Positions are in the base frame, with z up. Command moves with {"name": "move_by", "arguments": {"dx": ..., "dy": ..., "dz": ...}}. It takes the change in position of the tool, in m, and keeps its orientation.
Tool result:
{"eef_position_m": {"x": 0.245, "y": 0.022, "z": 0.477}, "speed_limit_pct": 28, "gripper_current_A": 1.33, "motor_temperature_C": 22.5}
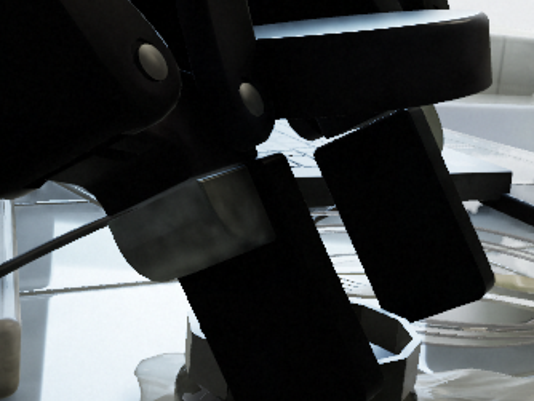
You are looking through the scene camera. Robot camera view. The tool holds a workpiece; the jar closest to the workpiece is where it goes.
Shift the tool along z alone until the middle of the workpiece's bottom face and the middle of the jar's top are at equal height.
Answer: {"name": "move_by", "arguments": {"dx": 0.000, "dy": 0.000, "dz": -0.038}}
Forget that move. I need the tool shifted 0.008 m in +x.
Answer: {"name": "move_by", "arguments": {"dx": 0.008, "dy": 0.000, "dz": 0.000}}
